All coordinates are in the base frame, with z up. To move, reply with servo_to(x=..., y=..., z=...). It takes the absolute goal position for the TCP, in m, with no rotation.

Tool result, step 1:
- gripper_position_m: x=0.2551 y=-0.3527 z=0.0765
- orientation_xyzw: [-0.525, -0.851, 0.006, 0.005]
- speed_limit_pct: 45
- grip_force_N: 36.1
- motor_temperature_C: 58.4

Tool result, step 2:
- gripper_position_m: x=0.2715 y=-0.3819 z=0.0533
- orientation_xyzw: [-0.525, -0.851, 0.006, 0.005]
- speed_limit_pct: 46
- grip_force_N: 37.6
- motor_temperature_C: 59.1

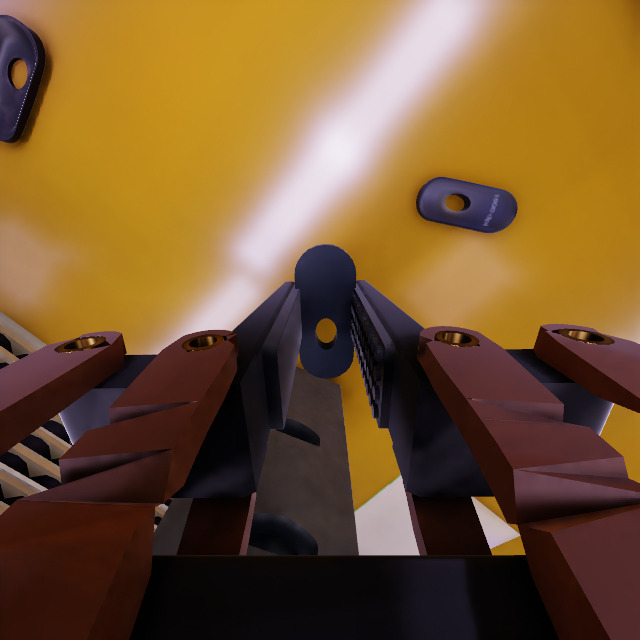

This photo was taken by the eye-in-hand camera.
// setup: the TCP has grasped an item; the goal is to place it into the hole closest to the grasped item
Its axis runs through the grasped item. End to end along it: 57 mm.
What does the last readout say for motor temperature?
59.1 C

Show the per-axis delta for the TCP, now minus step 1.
x=0.0164 y=-0.0292 z=-0.0232
